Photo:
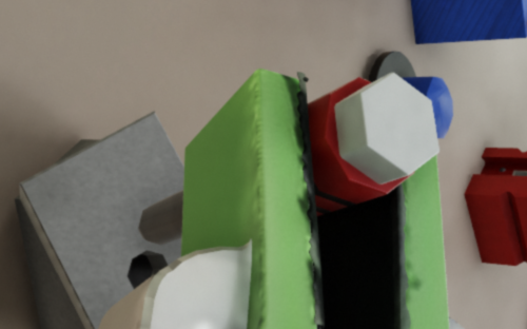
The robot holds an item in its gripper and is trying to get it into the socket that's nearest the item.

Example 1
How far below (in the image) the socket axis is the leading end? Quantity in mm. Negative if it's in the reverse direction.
-9.3
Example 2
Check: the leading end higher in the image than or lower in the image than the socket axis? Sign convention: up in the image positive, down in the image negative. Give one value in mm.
+9.3
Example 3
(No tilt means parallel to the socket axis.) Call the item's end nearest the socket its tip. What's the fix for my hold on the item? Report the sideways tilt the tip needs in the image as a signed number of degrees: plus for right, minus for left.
13.9°
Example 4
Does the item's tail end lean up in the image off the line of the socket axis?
Yes
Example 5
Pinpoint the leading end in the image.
[149, 227]
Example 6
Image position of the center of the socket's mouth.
[149, 272]
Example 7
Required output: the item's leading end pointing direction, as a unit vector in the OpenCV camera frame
[-0.48, 0.39, 0.79]
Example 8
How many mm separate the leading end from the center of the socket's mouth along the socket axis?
Hard to tell from nearly end-on: about 7 to 28 mm. A side view would help.
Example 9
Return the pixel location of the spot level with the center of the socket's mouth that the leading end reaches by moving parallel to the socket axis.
[138, 230]
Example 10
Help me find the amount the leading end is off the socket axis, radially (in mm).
9.8
